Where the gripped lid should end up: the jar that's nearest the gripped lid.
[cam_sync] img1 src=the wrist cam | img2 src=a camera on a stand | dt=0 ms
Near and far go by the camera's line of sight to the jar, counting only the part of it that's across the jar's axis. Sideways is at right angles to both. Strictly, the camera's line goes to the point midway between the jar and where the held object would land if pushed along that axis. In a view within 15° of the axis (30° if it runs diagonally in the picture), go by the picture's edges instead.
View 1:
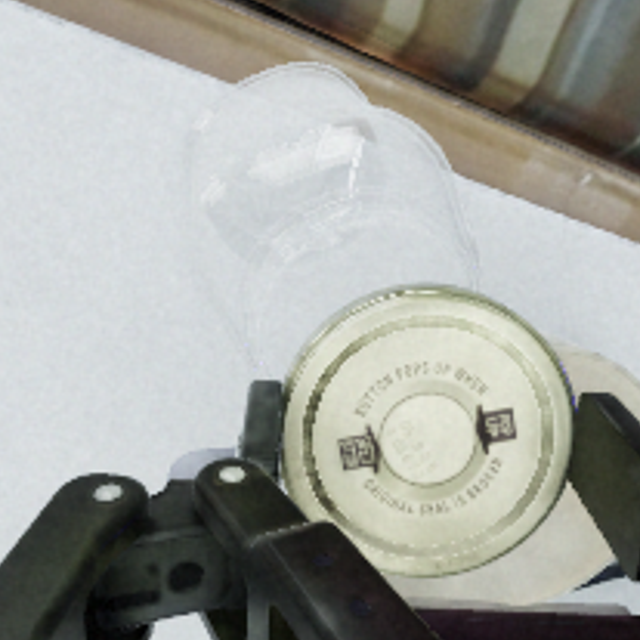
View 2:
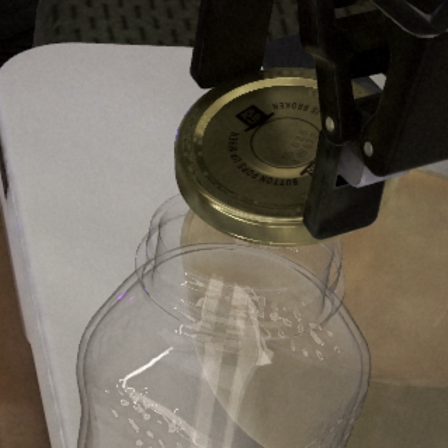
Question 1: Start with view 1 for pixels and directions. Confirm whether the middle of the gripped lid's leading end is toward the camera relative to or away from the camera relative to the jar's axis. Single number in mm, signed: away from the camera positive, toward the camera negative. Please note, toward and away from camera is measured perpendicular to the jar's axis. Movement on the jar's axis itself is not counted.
19.3
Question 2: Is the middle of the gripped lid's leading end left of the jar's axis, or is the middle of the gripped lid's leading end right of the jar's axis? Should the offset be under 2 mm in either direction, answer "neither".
neither
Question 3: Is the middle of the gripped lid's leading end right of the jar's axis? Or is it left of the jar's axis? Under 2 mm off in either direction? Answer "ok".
ok
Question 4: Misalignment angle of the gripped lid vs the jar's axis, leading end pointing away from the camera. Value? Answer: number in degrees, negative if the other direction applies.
17
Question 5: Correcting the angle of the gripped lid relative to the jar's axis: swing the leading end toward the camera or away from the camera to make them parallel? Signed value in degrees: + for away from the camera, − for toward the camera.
-17
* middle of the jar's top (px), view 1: (370, 332)
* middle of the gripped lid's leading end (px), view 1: (420, 426)
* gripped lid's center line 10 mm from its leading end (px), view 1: (428, 440)
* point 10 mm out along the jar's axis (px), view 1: (380, 352)
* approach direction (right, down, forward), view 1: [-0.13, -0.44, 0.89]
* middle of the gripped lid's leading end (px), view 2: (287, 165)
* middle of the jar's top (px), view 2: (247, 235)
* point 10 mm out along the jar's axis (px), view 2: (252, 206)
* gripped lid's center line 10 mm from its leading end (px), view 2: (287, 141)
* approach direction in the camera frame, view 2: [-0.13, 0.83, 0.54]
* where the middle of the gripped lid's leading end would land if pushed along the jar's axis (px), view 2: (279, 209)
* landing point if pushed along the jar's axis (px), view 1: (402, 392)
